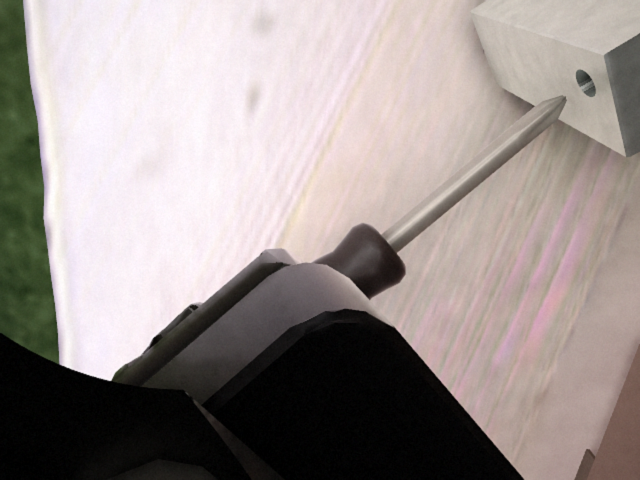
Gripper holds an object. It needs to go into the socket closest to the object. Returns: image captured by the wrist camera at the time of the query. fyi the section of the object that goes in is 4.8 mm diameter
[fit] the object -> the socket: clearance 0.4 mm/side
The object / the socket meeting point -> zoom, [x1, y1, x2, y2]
[400, 0, 640, 240]
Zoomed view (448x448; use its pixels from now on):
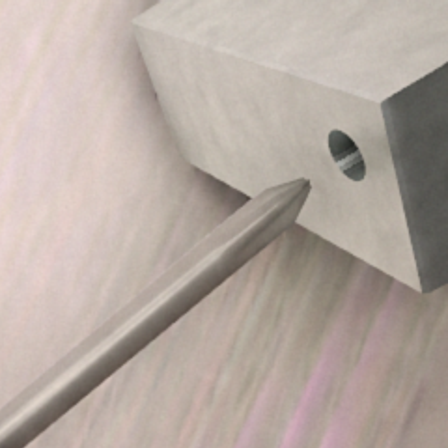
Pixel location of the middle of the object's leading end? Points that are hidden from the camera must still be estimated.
x=308, y=181
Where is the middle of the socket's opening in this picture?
x=346, y=155
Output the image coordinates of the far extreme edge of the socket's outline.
x=335, y=162
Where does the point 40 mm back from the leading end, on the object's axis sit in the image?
x=13, y=427
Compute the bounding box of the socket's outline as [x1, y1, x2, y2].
[328, 129, 365, 181]
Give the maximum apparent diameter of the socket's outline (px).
58 px
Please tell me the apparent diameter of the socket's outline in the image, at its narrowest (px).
27 px
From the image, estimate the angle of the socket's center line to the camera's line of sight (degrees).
67 deg
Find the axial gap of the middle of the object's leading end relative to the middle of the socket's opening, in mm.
2 mm
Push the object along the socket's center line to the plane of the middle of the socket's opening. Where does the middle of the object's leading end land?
x=326, y=170
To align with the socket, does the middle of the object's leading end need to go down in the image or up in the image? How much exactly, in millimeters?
0 mm
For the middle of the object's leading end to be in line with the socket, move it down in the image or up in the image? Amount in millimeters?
0 mm
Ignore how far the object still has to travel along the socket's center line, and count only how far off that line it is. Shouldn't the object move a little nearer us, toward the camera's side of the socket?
Yes
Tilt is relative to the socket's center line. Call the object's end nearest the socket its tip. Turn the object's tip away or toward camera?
toward
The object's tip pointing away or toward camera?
away
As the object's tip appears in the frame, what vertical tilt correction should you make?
Tip tilted down
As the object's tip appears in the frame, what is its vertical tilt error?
Tip tilted up
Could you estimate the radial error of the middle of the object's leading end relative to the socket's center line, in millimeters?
5 mm
